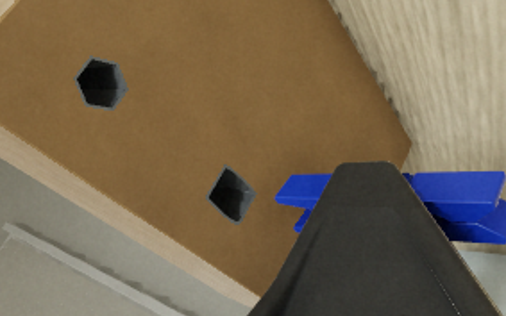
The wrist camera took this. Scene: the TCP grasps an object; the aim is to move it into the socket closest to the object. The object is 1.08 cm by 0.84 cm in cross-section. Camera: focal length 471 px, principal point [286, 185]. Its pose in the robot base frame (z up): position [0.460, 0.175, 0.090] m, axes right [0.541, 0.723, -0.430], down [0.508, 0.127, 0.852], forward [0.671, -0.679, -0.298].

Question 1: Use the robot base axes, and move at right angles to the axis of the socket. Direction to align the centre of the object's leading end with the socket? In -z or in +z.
+z
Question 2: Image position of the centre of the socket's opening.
[232, 195]
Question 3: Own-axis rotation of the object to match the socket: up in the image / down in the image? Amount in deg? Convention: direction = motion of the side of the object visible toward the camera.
Down, 16.5 degrees
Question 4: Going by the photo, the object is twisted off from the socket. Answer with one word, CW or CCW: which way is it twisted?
CW
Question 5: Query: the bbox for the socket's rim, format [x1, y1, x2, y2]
[206, 166, 255, 224]
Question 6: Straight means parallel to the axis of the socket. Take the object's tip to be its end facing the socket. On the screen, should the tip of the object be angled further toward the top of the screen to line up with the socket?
Yes
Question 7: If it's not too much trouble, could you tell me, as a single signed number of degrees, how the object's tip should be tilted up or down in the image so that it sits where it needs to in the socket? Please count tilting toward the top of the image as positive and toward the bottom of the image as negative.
+8.0°
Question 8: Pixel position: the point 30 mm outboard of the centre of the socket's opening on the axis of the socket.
[328, 217]
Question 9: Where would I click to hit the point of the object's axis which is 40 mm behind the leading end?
[476, 207]
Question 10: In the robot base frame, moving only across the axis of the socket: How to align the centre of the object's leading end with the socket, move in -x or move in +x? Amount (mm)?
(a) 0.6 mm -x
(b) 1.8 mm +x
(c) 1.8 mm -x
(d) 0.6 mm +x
c
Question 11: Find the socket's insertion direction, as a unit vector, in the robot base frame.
[0.00, -1.00, 0.00]
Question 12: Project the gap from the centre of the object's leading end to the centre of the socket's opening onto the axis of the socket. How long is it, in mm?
17.8 mm
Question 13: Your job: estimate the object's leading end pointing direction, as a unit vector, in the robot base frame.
[0.05, -0.99, 0.13]
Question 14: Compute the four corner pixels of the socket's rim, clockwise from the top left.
[226, 166], [255, 192], [237, 224], [206, 199]
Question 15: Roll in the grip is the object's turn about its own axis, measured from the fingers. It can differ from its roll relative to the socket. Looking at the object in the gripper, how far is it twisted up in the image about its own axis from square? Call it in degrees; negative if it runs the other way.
16.5
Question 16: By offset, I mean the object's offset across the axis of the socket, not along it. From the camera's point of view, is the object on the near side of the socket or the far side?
The far side.
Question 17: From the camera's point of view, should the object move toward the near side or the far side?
Toward the near side.
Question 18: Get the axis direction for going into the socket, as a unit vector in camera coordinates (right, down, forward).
[-0.72, -0.13, 0.68]
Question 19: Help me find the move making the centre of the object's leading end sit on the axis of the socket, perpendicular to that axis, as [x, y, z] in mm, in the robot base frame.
[-1.8, 0.0, 1.9]
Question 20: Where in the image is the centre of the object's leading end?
[292, 203]
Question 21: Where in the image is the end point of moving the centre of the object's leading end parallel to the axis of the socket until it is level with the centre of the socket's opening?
[240, 192]
